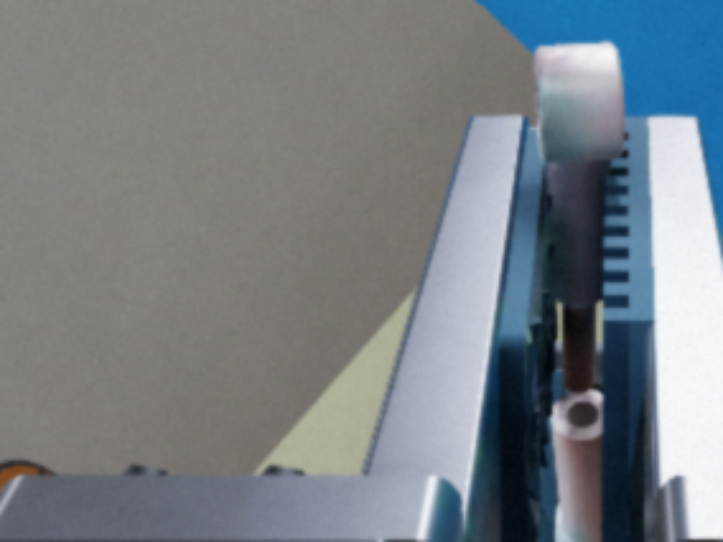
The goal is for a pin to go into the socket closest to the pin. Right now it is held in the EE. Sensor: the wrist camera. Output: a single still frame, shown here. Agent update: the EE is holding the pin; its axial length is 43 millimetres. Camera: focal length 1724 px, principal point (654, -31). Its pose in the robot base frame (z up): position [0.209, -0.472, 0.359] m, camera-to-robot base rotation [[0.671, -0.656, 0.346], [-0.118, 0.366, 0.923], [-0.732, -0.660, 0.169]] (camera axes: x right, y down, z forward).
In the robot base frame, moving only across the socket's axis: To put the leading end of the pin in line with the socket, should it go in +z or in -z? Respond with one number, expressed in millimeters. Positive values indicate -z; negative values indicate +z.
1

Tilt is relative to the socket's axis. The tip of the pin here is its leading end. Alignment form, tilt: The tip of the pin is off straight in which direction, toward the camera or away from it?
The tip is off straight by 2° toward the camera.

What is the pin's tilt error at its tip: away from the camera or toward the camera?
The tip is off by 2° toward the camera.

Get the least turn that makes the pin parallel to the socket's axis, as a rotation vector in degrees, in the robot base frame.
[1, 0, -1]

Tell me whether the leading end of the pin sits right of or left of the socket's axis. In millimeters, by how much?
0 mm

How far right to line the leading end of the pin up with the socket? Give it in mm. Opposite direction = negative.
0

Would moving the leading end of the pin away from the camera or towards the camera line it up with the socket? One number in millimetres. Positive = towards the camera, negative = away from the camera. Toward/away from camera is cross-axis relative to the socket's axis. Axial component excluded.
2

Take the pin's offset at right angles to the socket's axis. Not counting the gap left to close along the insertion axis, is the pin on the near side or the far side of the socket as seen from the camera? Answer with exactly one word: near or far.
far

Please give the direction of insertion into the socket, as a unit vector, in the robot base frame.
[-0.31, 0.87, -0.39]

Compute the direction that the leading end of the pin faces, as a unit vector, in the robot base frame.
[-0.33, 0.85, -0.41]

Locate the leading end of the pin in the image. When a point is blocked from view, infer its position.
(579, 382)

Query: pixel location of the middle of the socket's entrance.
(582, 415)

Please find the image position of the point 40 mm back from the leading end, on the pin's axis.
(578, 83)

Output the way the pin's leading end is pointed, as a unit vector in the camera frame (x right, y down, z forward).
[-0.02, 0.80, 0.60]

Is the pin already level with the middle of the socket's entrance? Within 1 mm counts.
No

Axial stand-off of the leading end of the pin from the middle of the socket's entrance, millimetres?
3 mm

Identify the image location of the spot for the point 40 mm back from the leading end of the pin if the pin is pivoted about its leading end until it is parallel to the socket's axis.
(580, 93)

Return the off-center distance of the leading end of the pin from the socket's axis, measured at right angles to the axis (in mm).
2 mm
